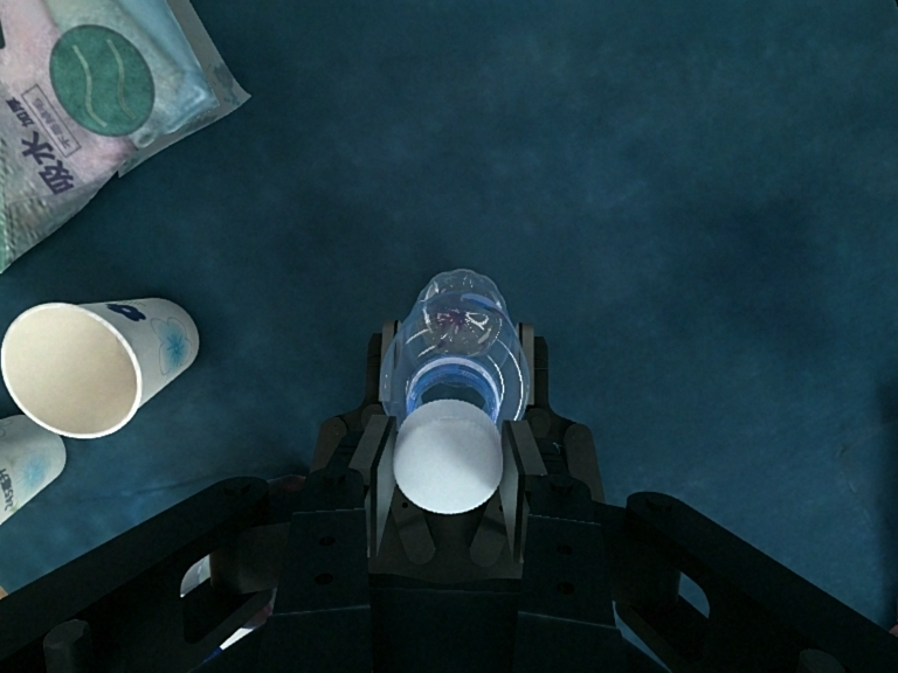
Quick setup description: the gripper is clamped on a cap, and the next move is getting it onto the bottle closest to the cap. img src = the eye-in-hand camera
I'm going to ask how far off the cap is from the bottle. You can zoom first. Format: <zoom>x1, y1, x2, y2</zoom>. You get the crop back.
<zoom>310, 370, 510, 570</zoom>
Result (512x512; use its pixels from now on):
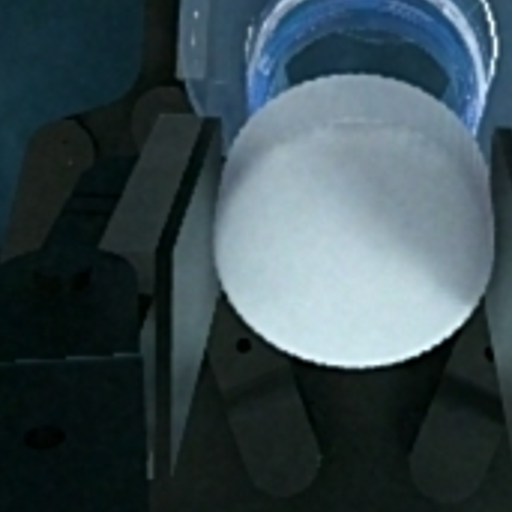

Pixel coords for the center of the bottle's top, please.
(362, 121)

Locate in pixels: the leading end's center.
(355, 196)

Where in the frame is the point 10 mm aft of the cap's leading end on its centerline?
(353, 242)

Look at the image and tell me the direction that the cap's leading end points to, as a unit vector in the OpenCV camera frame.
[0.02, -0.31, 0.95]

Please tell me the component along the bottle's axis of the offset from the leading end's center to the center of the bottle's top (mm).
10.7 mm

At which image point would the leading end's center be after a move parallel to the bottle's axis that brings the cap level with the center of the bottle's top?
(359, 159)

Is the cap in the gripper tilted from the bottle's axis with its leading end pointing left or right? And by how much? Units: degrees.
left, 1°

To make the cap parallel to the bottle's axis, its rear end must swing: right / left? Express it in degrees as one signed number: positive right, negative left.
-1

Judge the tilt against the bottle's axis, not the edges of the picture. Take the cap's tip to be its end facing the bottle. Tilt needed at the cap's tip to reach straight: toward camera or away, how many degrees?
Away, 5°

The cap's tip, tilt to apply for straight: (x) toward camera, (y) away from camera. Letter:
y

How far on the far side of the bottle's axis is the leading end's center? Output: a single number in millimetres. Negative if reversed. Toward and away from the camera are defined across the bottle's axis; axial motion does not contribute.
5.0

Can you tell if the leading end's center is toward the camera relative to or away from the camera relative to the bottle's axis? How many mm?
away, 5.0 mm
